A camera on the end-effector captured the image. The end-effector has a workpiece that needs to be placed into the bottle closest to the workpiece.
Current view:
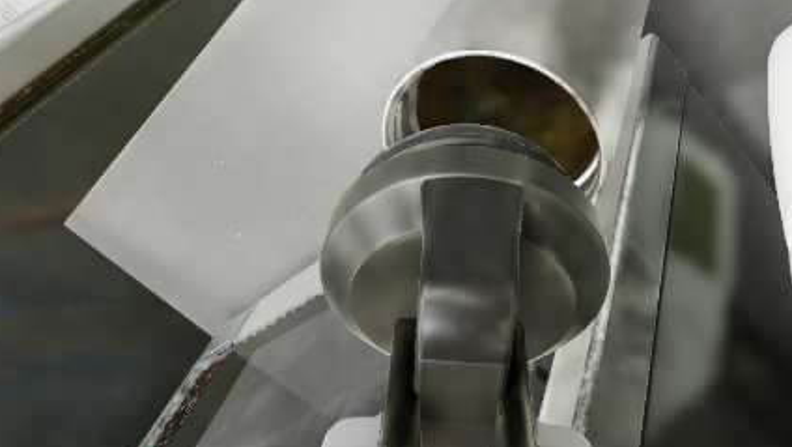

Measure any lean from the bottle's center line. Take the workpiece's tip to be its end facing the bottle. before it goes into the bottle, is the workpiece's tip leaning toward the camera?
no
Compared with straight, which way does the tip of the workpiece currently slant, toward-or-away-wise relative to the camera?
Away from the camera
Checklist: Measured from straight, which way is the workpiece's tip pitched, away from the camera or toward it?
The tip is pitched 4° away from the camera.
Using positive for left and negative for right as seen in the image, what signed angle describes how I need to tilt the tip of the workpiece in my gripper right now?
-14°
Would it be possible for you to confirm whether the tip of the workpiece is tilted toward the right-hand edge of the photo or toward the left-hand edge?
It is tilted toward the left-hand edge.
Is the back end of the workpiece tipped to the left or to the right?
right
